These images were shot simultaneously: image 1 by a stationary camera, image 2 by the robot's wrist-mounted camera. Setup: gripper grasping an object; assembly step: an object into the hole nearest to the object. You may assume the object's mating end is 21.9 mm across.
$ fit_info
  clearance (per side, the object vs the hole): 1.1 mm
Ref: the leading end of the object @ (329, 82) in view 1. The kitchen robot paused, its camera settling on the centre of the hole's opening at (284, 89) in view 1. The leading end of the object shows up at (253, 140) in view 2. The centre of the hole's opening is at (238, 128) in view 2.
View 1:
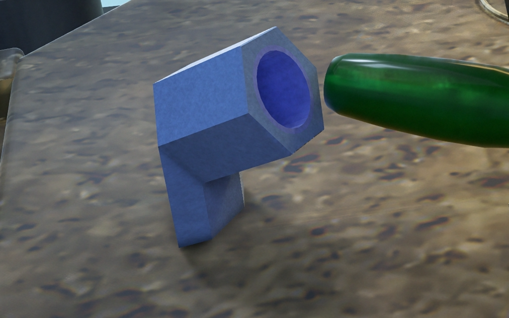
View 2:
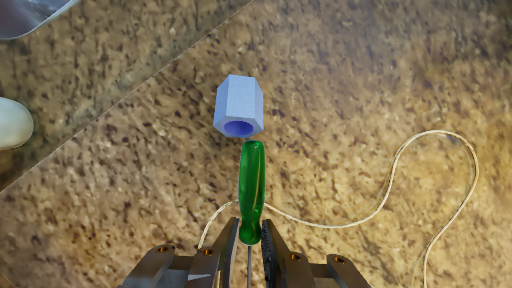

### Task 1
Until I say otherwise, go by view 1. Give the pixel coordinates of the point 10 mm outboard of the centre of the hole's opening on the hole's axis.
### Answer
(310, 79)

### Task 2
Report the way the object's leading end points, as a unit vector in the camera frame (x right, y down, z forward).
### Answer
[-0.87, -0.18, 0.46]

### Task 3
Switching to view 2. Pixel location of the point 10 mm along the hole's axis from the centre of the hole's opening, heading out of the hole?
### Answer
(238, 139)

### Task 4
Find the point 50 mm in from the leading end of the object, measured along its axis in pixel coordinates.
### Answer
(251, 198)

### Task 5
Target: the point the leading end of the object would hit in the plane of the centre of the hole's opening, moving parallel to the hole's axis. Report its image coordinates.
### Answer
(253, 132)

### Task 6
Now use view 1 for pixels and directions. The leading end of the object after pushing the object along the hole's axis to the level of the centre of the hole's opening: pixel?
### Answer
(311, 88)

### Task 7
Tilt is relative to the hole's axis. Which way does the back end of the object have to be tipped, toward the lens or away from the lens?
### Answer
Toward the lens

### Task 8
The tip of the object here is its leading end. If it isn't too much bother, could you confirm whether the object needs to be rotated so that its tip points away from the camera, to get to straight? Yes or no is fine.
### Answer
Yes

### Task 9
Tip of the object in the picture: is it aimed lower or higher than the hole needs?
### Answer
higher

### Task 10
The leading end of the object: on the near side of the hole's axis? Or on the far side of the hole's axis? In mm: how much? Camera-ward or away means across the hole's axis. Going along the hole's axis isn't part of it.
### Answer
Far side, 13.3 mm

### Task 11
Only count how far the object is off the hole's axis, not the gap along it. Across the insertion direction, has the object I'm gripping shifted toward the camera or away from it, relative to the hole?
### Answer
It has shifted away from the camera.

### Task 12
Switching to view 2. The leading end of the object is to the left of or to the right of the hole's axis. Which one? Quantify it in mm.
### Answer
Right, 12.3 mm

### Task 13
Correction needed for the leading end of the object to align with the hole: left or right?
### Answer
Left
